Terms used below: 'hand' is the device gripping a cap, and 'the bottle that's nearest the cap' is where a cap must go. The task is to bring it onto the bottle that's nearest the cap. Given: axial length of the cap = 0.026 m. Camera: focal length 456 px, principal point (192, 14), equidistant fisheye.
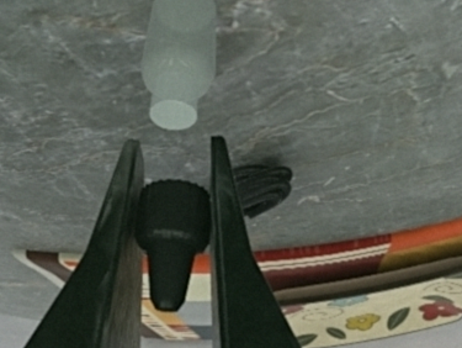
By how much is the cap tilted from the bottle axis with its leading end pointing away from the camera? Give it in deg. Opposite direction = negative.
-1
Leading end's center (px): (175, 196)
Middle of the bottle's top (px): (173, 115)
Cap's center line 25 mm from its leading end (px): (166, 307)
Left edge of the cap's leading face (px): (139, 192)
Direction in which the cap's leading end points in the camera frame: [0.05, -0.63, 0.77]
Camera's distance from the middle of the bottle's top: 11.3 cm
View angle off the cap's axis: 62 deg
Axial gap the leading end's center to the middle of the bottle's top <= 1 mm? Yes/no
No
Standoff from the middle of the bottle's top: 23 mm
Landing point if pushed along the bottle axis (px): (182, 115)
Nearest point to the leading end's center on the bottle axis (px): (165, 195)
